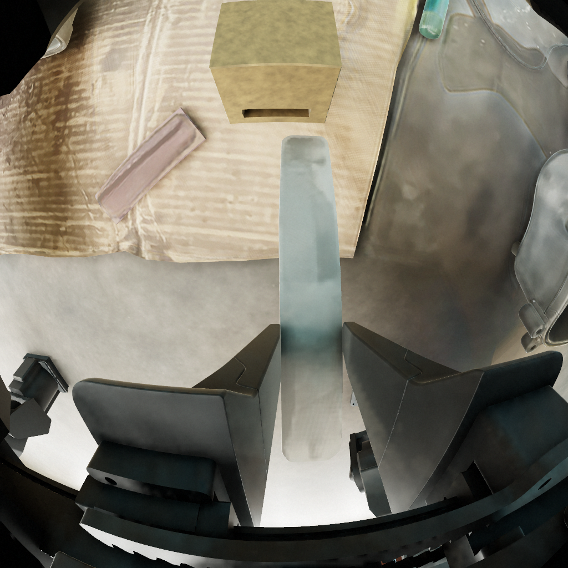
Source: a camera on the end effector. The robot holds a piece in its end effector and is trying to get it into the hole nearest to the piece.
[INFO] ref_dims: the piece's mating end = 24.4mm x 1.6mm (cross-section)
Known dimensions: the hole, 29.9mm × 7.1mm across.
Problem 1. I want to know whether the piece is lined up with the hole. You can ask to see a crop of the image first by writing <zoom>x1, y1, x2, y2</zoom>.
<zoom>170, 80, 430, 340</zoom>
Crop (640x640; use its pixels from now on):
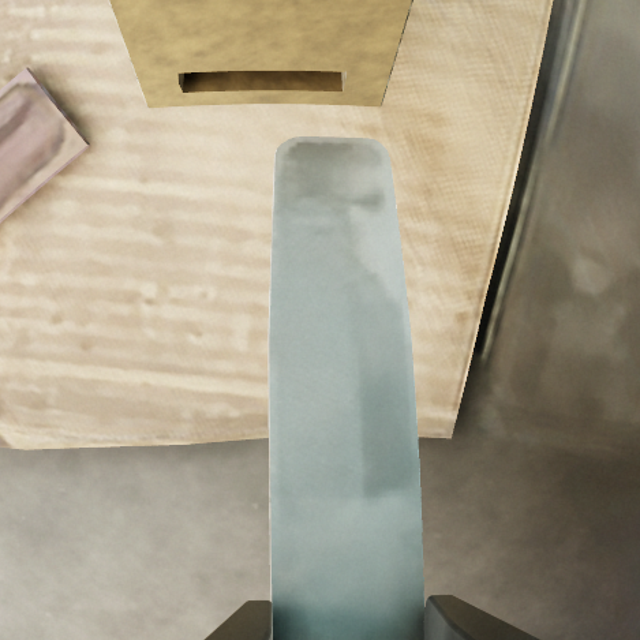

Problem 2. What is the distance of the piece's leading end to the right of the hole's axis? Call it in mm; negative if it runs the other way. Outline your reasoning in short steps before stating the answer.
Leading end at (332, 138), hole at (262, 80)
Gap along the axis ≈ 2.8 mm
Pushed straight in, it lands at (332, 126)
Its miss has a component of 69.9 px right
Scale that way ≈ 5.27 px/mm
Offset = 69.9 / 5.27 = 13.3 mm
=> 13.3

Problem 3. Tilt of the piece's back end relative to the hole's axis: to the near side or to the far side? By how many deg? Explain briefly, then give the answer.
If it were straight, the piece would be seen about 62° from end-on
It's seen about 51° from end-on
Its back end leans 62 - 51 = 11° to the near side, so its leading end points to the far side
=> Near side, 11°

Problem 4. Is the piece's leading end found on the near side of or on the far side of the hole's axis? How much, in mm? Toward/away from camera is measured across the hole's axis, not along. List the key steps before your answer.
Leading end at (332, 138), hole at (262, 80)
Gap along the axis ≈ 2.8 mm
Pushed straight in, it lands at (332, 126)
Its miss has a component of 46.1 px to the far side
Scale that way ≈ 2.52 px/mm
Offset = 46.1 / 2.52 = 18.3 mm
=> Far side, 18.3 mm

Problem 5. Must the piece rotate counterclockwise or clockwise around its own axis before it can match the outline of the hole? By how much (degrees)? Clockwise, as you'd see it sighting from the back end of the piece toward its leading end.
Counterclockwise, 1°

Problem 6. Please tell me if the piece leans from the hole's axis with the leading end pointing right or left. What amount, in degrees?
Left, 1°
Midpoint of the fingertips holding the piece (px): (336, 628)
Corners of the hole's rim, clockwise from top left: (176, 73), (347, 72), (344, 91), (181, 92)
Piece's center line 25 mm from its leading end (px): (338, 241)
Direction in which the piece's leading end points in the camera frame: [-0.01, -0.99, 0.14]
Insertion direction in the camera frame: [0.00, -1.00, -0.05]
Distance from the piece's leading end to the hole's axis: 22.6 mm
